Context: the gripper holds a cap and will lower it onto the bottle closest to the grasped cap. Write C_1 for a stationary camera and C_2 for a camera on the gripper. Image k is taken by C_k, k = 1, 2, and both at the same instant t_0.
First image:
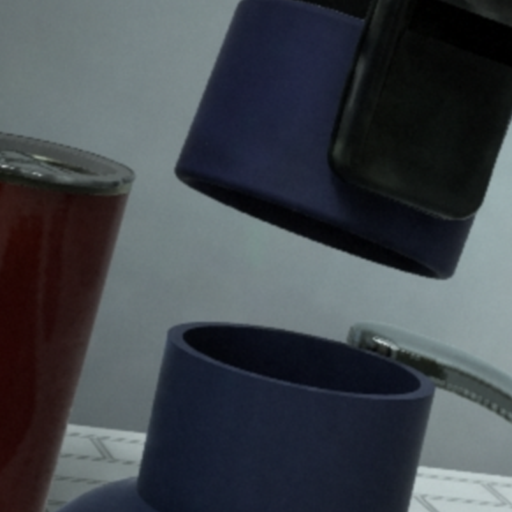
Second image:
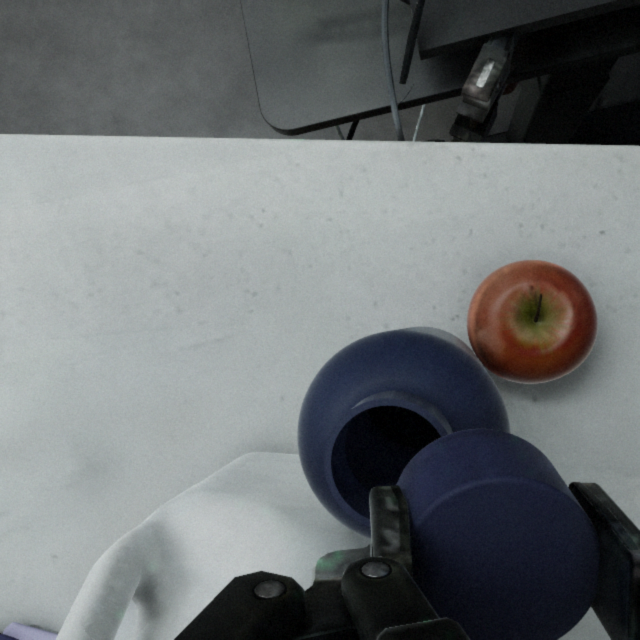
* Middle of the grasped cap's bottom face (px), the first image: (311, 229)
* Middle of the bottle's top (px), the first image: (302, 359)
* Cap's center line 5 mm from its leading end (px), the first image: (324, 196)
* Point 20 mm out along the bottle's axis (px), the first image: (333, 213)
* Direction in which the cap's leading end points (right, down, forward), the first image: [-0.35, 0.93, -0.08]
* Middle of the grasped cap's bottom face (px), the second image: (477, 507)
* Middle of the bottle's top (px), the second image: (389, 464)
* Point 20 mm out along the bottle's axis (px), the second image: (382, 481)
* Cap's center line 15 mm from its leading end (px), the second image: (489, 539)
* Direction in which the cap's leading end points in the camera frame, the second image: [0.04, -0.22, 0.97]
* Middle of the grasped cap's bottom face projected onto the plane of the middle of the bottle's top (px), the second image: (475, 493)
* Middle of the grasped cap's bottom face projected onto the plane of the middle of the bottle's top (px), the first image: (291, 323)
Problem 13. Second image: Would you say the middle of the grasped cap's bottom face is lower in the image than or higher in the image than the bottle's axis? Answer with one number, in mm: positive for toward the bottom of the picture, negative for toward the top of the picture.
6.8
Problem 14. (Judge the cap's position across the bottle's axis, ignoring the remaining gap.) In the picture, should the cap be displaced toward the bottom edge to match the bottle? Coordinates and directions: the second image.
No
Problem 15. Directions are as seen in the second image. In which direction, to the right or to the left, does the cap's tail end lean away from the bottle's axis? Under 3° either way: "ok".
Right
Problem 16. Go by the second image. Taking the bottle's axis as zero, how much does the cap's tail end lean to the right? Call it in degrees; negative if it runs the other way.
8
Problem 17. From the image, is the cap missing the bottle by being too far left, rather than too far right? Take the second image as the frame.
No
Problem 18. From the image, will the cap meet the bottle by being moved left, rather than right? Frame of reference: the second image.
Yes
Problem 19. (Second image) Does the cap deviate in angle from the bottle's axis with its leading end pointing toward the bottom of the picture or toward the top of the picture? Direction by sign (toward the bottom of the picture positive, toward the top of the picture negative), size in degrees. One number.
-13
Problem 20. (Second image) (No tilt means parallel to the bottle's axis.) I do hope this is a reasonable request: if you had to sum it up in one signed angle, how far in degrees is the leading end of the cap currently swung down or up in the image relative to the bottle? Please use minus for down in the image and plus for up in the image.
+13°
